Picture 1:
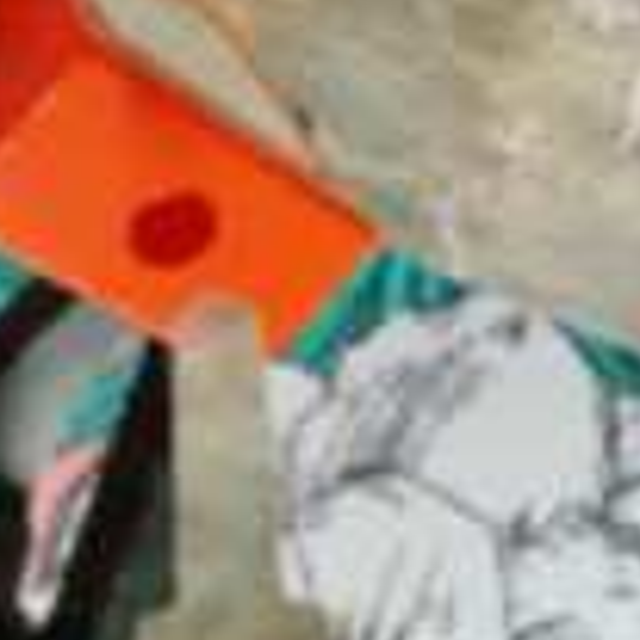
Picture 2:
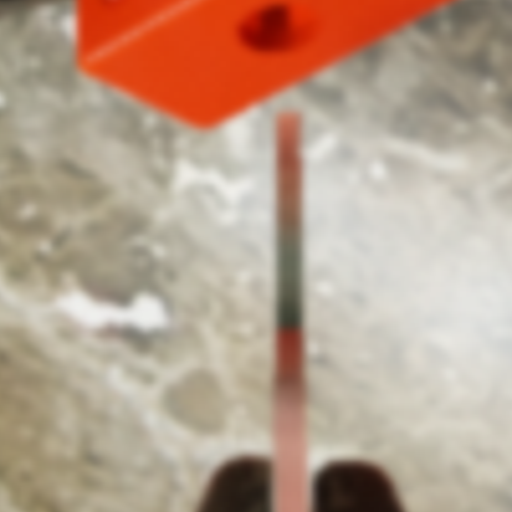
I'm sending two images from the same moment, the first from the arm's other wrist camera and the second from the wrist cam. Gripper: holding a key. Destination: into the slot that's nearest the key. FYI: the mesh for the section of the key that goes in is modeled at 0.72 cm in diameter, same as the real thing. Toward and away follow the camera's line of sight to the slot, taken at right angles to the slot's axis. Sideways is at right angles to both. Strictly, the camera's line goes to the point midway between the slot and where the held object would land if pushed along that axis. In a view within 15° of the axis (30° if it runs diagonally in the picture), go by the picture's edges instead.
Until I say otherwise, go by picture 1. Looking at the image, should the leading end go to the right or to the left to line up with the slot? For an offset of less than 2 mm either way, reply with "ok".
ok
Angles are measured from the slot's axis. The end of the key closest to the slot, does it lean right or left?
It leans right.
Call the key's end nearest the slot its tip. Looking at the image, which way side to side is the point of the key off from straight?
Right
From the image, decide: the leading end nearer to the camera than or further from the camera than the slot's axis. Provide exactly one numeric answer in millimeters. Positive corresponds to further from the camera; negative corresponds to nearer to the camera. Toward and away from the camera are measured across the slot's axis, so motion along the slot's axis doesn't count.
0.3
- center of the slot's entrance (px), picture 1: [173, 229]
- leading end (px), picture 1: [215, 300]
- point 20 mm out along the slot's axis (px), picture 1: [250, 375]
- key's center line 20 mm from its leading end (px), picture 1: [225, 501]
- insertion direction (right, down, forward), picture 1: [-0.29, -0.44, 0.85]
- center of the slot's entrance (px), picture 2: [279, 29]
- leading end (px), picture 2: [289, 120]
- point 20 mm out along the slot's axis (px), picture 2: [302, 210]
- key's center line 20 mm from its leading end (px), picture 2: [290, 282]
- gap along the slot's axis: 10.3 mm
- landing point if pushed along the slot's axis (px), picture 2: [278, 31]
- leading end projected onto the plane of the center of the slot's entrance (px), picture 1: [177, 229]
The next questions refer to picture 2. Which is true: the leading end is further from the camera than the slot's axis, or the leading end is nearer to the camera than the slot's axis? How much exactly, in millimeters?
further, 0.4 mm
